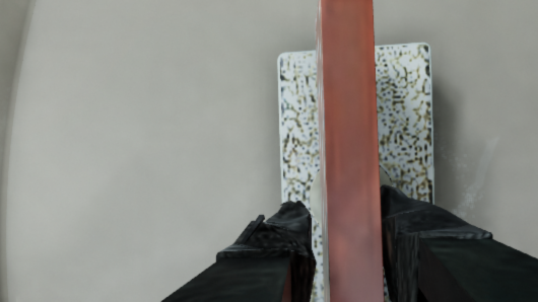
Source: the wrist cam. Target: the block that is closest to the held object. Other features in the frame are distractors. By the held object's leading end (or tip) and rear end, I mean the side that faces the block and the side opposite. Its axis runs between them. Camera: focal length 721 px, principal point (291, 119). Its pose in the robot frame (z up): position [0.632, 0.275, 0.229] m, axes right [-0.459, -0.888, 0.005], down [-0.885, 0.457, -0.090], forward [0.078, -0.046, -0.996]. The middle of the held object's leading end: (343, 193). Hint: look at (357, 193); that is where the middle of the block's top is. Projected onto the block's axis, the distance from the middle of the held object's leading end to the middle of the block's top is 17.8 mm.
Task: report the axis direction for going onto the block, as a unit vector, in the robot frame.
[0.00, 0.00, -1.00]
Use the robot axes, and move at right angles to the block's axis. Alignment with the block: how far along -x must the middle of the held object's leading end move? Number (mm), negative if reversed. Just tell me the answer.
2.3
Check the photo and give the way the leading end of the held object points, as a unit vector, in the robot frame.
[0.00, 0.00, -1.00]
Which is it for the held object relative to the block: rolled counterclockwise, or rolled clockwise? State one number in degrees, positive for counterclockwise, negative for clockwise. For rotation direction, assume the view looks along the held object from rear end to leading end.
1
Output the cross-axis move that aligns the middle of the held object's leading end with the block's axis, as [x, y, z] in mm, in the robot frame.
[-2.3, -4.1, 0.0]
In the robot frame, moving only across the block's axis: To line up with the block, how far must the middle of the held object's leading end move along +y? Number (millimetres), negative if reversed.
-4.1
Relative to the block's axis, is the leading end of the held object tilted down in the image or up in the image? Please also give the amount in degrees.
0 degrees
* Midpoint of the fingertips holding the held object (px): (346, 209)
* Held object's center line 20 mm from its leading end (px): (351, 195)
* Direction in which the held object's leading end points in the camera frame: [0.00, 0.08, 1.00]
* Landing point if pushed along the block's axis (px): (337, 192)
